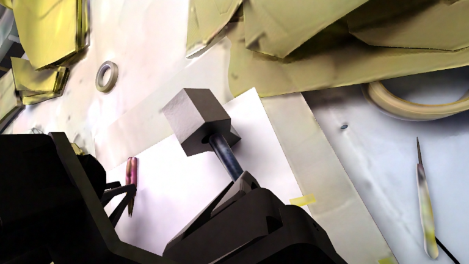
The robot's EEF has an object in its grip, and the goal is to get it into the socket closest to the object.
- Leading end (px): x=214, y=136
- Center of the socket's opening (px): x=208, y=138
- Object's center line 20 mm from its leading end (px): x=224, y=152
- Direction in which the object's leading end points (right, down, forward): [-0.52, -0.76, 0.38]
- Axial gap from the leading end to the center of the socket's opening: 1.3 mm
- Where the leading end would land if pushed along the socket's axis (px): x=213, y=135
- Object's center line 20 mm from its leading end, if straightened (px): x=224, y=152
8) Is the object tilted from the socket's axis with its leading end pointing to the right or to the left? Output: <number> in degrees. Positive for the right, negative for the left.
1
